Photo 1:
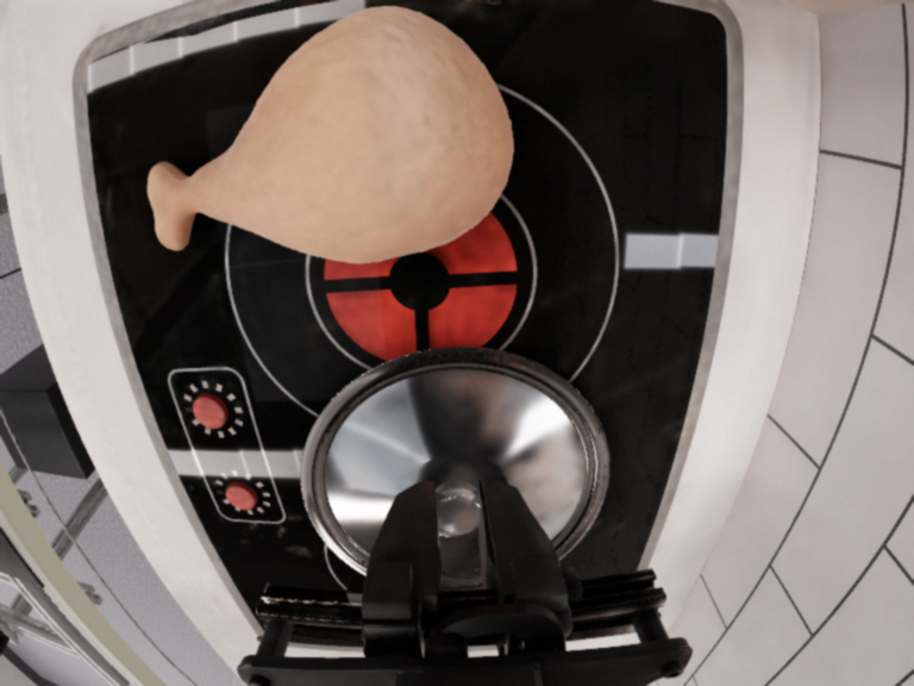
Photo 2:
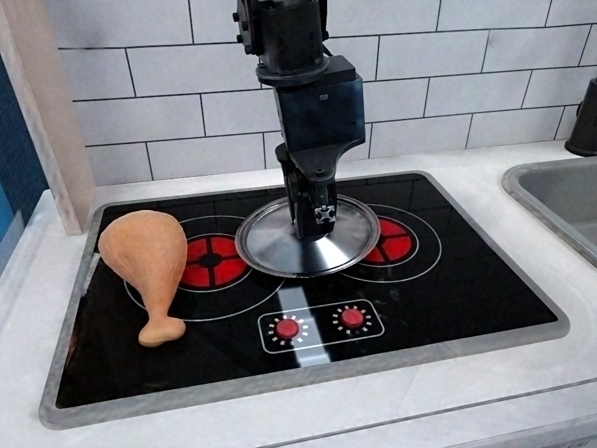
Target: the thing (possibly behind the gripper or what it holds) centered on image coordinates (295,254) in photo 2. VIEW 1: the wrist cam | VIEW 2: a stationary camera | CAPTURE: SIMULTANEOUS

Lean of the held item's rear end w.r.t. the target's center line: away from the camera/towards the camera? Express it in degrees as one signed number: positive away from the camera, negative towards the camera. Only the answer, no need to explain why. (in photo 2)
0
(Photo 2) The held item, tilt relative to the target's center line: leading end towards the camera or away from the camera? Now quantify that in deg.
0 degrees
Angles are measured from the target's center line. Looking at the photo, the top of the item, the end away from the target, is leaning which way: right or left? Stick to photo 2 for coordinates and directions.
left
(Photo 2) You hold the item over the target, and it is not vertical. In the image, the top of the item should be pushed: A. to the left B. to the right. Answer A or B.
B
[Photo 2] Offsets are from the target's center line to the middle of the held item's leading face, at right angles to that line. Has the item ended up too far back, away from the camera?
Yes
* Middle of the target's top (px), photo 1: (414, 452)
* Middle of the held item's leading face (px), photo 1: (457, 490)
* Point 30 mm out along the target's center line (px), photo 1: (410, 521)
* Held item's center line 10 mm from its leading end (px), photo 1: (459, 509)
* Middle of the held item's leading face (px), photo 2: (307, 233)
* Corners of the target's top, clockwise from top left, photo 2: (104, 206), (421, 171), (561, 321), (51, 412)
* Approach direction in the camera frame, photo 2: [0.00, 0.83, 0.56]
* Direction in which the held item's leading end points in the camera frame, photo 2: [0.11, 0.82, 0.56]
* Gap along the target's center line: 6 mm
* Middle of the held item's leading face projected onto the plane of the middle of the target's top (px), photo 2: (307, 240)
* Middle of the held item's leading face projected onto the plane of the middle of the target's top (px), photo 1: (456, 477)
